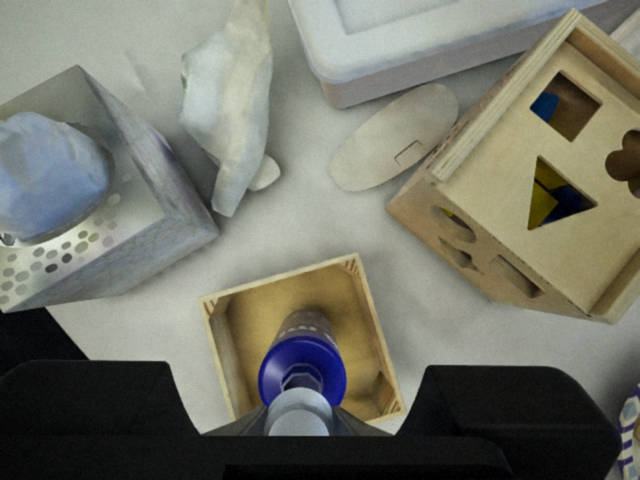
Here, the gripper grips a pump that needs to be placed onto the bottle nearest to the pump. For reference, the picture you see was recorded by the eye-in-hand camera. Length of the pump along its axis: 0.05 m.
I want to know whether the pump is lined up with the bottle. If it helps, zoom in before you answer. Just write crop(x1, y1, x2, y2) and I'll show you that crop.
crop(240, 340, 380, 480)
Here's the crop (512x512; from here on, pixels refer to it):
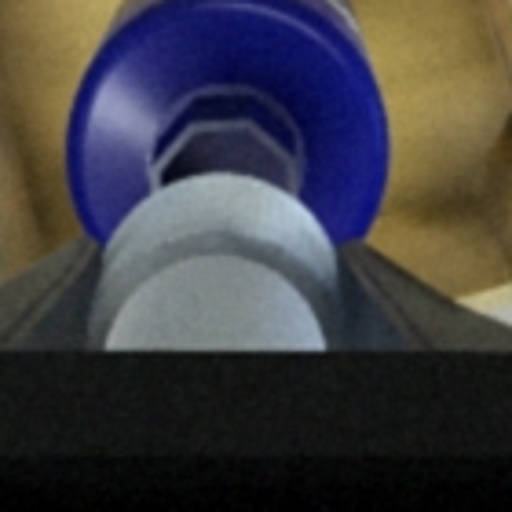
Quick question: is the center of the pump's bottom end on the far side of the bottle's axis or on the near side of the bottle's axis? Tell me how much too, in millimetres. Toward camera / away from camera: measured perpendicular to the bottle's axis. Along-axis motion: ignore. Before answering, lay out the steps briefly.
Leading end at x=218, y=301, bottle at x=224, y=195
Gap along the axis ≈ 40.8 mm
Pushed straight on, it lands at x=226, y=180
Its miss has a component of 15.5 px to the near side
Scale that way ≈ 7.31 px/mm
Offset = 15.5 / 7.31 = 2.1 mm
=> near side, 2.1 mm
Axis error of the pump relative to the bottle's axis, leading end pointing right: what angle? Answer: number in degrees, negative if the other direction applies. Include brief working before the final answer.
Leading end at x=218, y=301
10 mm back along its center line: x=216, y=340
If it were straight, that would be at x=216, y=342
The difference has a component of 0.5 px right
At about 9.67 px/mm, that's 0.5 / 9.67 = 0.1 mm
Its rear end leans asin(0.1 / 10) = 1° that way, so its leading end points left
=> -1
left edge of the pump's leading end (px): x=93, y=294
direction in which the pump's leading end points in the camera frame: [-0.03, 0.08, 1.00]
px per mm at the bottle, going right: 7.1
